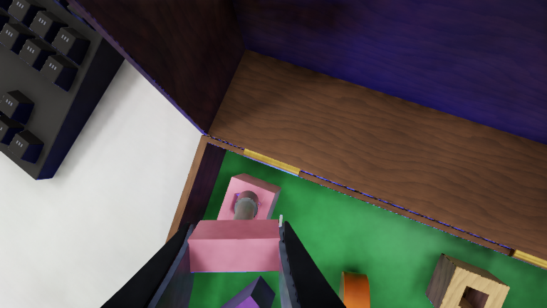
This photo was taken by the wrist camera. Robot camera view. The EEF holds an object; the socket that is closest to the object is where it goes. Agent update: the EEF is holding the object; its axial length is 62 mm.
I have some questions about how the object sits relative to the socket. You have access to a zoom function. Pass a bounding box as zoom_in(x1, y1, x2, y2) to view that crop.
zoom_in(190, 150, 300, 260)
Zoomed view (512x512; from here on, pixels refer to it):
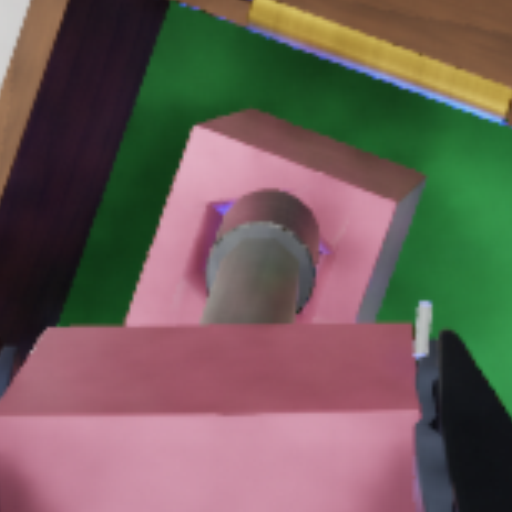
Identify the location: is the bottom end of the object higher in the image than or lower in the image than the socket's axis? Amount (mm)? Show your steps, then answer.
Leading end at (269, 237), socket at (258, 265)
Gap along the axis ≈ 6.0 mm
Pushed straight in, it lands at (282, 228)
Its miss has a component of 37.5 px toward the top of the picture
Scale that way ≈ 8.45 px/mm
Offset = 37.5 / 8.45 = 4.4 mm
Final answer: 4.4 mm higher
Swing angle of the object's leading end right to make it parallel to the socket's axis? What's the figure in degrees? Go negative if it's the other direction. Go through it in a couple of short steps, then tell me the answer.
Leading end at (269, 237)
50 mm back along its center line: (224, 420)
If it were straight, that would be at (111, 343)
The difference has a component of 108.1 px right
At about 12.34 px/mm, that's 108.1 / 12.34 = 8.8 mm
Its rear end leans asin(8.8 / 50) = 10° that way, so its leading end points left
Final answer: 10
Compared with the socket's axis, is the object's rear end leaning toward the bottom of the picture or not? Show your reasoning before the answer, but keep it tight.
Leading end at (269, 237)
50 mm back along its center line: (224, 420)
If it were straight, that would be at (111, 343)
The difference has a component of 75.5 px toward the bottom of the picture
At about 12.7 px/mm, that's 75.5 / 12.7 = 5.9 mm
Its rear end leans asin(5.9 / 50) = 7° that way, so its leading end points toward the top of the picture
Final answer: yes
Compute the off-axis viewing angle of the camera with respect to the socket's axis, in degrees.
18
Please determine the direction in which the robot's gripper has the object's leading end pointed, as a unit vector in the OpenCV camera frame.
[-0.01, -0.13, 0.99]
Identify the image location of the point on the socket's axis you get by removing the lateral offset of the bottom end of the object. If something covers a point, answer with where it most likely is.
(244, 275)
